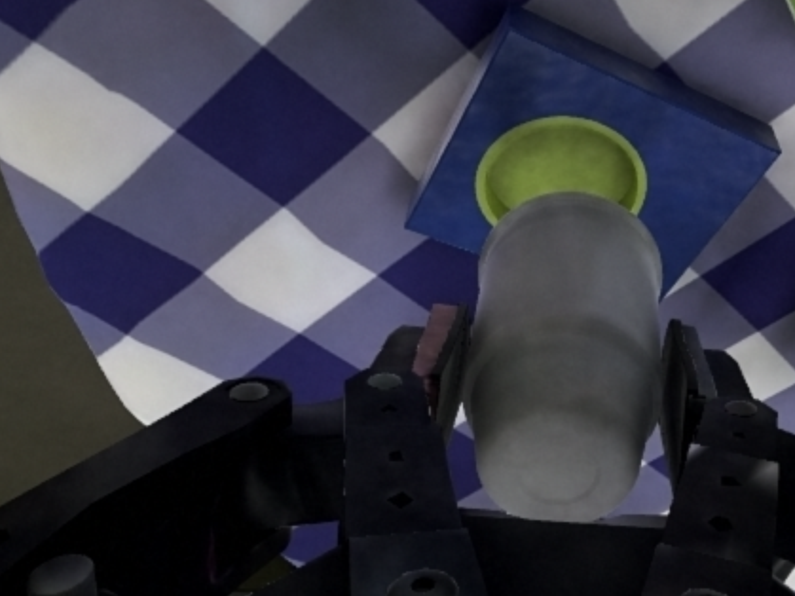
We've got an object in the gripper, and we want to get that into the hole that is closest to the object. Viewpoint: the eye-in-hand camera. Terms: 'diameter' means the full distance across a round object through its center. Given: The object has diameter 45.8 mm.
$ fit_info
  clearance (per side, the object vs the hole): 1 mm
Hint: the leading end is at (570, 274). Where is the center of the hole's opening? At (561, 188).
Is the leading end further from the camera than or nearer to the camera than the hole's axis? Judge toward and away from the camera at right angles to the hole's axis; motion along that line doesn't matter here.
nearer

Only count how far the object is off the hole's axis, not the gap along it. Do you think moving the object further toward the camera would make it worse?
Yes

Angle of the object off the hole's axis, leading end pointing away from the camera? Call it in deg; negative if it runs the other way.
14.7

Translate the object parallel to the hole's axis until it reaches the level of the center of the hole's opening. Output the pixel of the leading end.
(566, 153)

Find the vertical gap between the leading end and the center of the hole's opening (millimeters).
52.7 mm

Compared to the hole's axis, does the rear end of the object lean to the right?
no

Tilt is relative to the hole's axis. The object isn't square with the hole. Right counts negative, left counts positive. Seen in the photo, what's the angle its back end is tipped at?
3.0°

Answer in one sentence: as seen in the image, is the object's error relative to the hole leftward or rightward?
Its error is rightward.

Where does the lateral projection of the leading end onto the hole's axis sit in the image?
(565, 311)

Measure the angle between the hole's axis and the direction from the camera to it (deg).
37.6 degrees

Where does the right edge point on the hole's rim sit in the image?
(638, 186)
